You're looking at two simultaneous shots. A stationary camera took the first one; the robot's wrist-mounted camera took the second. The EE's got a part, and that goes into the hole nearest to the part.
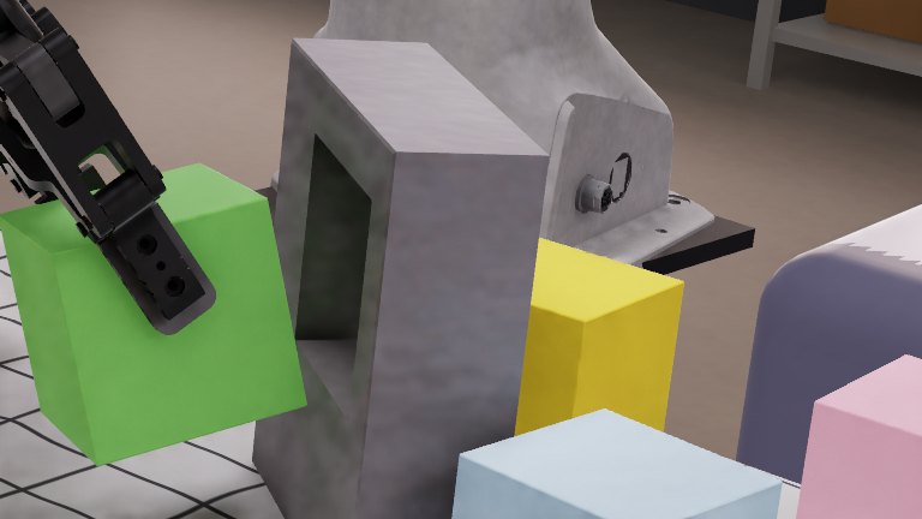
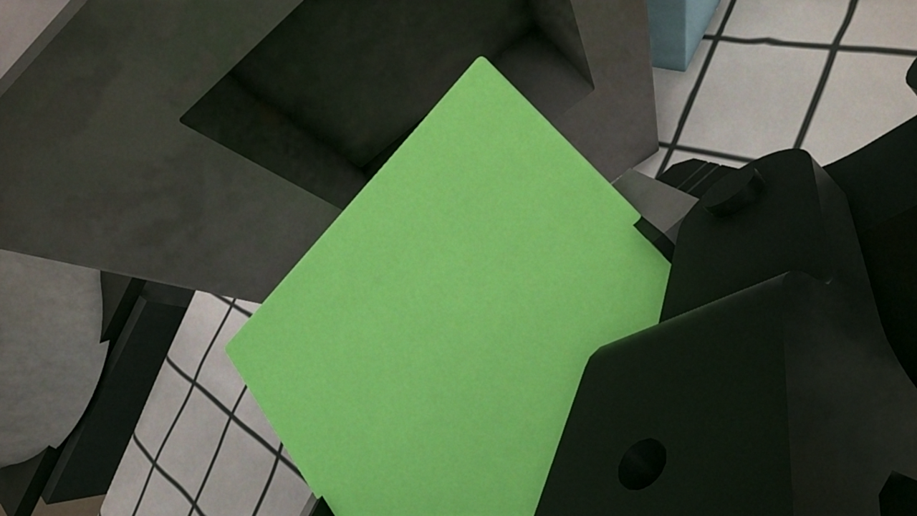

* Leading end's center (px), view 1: [252, 281]
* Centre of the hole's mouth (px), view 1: [331, 273]
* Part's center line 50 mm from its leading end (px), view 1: [106, 320]
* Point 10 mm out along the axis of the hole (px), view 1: [301, 273]
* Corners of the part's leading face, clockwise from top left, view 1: [200, 161], [268, 196], [308, 406], [239, 357]
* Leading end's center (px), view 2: [426, 229]
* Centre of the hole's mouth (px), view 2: [432, 101]
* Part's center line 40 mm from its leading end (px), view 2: [537, 364]
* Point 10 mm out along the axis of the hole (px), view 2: [451, 130]
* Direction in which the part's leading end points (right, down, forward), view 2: [-0.62, -0.75, 0.24]
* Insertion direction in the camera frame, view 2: [-0.44, -0.78, 0.44]
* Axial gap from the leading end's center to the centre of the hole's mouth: 20.8 mm
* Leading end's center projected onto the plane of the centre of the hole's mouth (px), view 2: [393, 167]
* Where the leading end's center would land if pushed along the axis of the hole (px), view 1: [315, 281]
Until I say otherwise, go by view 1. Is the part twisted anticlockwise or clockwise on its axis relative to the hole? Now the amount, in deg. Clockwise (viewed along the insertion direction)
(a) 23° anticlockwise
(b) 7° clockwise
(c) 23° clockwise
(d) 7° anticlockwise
d
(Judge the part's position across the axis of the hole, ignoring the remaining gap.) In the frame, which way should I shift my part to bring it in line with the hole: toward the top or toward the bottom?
top
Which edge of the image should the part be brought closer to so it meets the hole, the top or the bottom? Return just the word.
top
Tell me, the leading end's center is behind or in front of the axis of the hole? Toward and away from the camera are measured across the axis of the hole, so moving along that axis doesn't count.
Behind
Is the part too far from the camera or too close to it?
Too far from the camera, by 20.5 mm.
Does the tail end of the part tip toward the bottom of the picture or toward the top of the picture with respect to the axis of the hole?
Down
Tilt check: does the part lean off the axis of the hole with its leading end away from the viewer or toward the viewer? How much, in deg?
Away, 2°
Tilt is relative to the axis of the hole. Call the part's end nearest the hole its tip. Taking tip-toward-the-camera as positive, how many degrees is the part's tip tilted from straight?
-2 degrees
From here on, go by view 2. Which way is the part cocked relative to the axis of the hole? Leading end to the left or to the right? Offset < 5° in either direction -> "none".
Left
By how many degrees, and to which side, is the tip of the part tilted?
10° to the left
